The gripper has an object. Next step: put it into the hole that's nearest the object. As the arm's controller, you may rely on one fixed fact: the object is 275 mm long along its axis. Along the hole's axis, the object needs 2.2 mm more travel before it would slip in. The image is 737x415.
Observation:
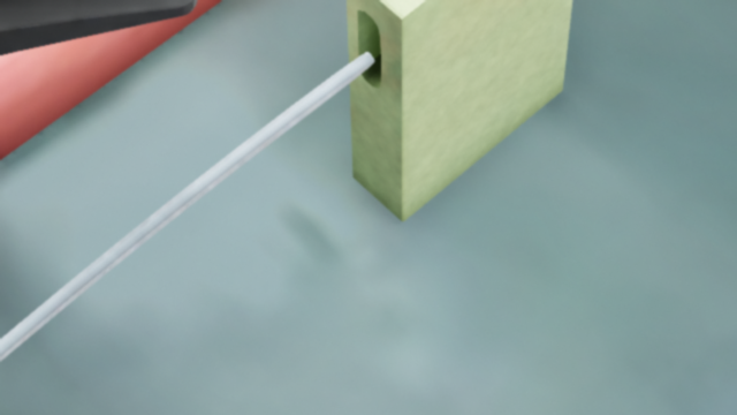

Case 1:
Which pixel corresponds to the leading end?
[370, 58]
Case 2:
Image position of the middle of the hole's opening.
[369, 50]
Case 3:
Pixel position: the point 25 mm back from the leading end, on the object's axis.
[278, 129]
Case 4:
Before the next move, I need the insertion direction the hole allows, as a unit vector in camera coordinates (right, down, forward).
[0.73, -0.59, 0.34]
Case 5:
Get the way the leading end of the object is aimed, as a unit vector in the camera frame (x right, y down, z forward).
[0.73, -0.59, 0.35]
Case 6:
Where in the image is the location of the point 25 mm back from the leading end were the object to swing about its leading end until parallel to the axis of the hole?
[278, 130]
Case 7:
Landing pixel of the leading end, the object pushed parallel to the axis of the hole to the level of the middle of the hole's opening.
[378, 52]
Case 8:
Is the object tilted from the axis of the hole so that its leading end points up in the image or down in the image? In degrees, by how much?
0°
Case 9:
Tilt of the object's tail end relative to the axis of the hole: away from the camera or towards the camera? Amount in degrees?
1° towards
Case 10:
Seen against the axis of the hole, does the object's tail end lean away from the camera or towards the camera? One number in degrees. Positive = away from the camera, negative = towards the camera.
-1
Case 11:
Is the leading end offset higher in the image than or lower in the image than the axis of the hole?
lower
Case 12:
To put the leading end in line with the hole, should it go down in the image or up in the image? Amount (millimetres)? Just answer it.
1 mm up
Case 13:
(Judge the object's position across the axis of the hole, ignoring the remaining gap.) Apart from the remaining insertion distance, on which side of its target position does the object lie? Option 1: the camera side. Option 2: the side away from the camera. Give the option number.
1
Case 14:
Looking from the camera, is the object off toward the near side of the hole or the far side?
Near side
